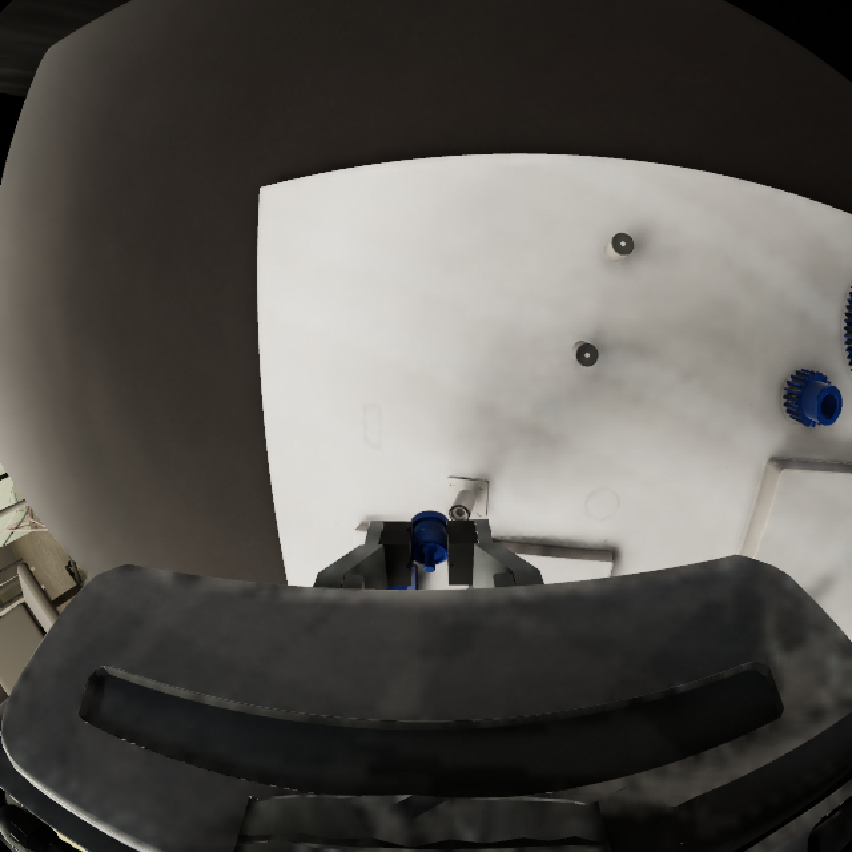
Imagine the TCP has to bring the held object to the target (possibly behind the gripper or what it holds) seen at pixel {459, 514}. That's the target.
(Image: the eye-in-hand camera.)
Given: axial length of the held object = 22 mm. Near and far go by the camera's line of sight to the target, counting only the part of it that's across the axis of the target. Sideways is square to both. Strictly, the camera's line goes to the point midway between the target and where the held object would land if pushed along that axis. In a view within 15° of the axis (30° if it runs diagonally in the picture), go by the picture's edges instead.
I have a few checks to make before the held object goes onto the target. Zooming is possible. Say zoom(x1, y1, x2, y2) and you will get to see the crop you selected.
zoom(350, 460, 490, 600)
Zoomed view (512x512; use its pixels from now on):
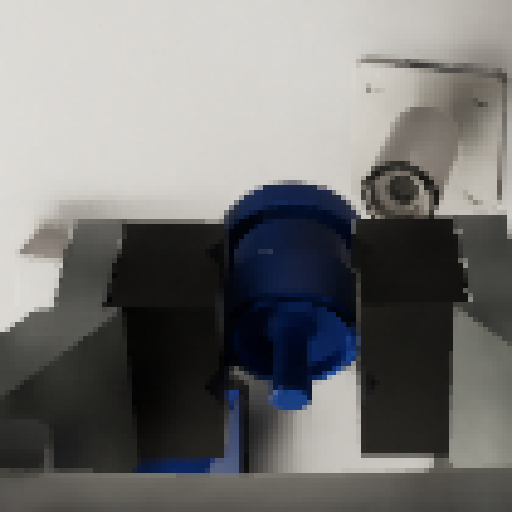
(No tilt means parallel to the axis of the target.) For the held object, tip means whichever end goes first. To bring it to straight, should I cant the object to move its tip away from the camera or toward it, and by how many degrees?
Tip away from the camera, 9°
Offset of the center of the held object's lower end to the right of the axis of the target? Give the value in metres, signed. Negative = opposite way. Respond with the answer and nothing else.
-0.0083
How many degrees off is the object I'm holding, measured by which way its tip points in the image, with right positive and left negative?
-19°
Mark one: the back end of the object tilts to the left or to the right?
right
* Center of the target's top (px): (398, 198)
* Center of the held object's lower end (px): (292, 231)
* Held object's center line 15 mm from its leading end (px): (291, 342)
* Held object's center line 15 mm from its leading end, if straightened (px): (249, 306)
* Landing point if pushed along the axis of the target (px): (318, 185)
